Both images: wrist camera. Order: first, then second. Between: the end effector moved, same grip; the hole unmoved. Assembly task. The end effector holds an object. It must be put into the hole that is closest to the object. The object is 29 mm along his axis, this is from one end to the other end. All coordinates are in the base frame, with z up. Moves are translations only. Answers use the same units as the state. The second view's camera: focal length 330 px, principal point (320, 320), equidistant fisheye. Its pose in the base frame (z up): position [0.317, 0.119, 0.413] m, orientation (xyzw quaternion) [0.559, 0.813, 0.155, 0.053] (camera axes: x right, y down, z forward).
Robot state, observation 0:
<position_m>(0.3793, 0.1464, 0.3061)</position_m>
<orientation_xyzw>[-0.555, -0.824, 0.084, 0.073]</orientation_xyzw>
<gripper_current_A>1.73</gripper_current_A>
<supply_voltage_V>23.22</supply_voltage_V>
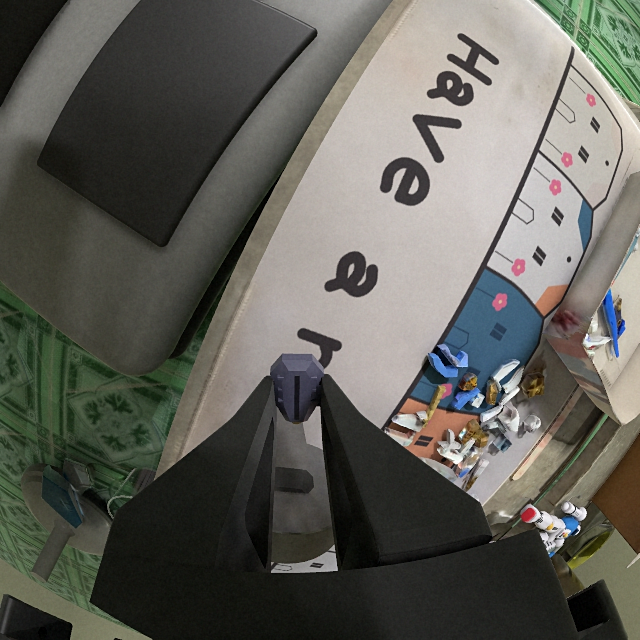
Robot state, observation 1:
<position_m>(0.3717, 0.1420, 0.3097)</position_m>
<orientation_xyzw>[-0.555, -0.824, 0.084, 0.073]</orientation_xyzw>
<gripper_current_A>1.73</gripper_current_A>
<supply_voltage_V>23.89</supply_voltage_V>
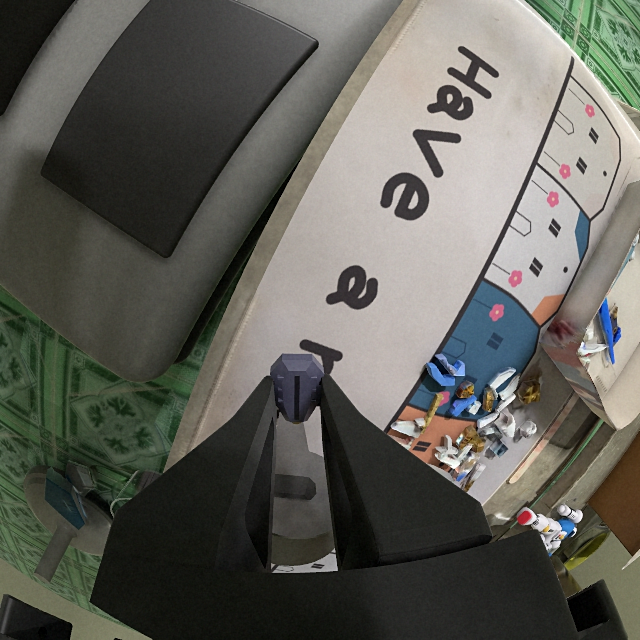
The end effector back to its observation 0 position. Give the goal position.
(0.3793, 0.1464, 0.3061)
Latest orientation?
[-0.555, -0.824, 0.084, 0.073]
